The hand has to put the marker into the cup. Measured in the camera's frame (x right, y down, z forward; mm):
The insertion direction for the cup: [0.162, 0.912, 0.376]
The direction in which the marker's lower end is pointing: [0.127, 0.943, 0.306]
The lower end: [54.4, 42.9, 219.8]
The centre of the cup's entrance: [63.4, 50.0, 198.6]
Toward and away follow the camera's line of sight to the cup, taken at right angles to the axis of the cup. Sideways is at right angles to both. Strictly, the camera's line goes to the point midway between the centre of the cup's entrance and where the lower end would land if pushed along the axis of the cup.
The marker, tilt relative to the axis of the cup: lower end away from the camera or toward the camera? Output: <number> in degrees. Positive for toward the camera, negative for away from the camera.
5
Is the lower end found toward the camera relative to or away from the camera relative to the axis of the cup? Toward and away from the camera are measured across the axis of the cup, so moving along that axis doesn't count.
away
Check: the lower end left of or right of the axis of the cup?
left
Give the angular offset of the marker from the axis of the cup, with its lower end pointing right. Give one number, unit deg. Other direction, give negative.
-1
